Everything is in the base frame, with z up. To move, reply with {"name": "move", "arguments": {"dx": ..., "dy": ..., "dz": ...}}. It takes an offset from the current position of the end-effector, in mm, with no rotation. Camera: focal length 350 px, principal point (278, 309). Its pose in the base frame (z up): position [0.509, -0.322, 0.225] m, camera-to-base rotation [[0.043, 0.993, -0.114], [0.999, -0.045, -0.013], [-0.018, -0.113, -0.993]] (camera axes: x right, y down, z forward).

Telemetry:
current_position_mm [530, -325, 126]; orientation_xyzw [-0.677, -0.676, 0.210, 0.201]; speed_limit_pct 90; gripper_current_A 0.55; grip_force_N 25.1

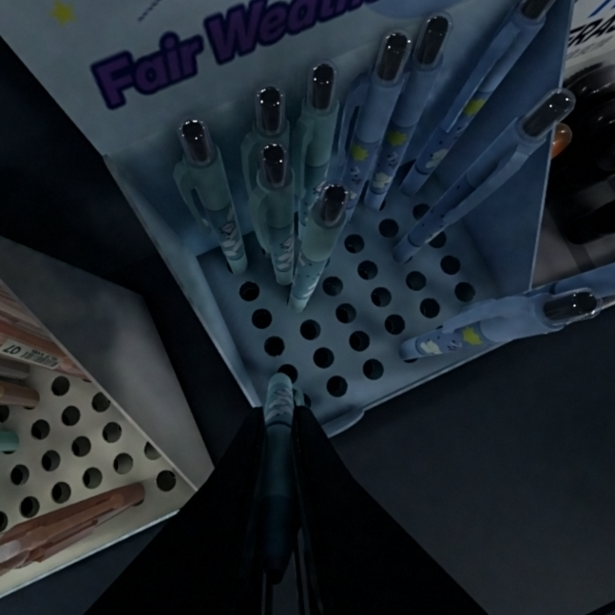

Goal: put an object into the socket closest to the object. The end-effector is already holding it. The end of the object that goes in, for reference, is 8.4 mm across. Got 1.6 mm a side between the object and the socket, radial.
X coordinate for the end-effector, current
530
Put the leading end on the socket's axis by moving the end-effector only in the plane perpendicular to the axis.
{"name": "move", "arguments": {"dx": -2, "dy": 4, "dz": 0}}
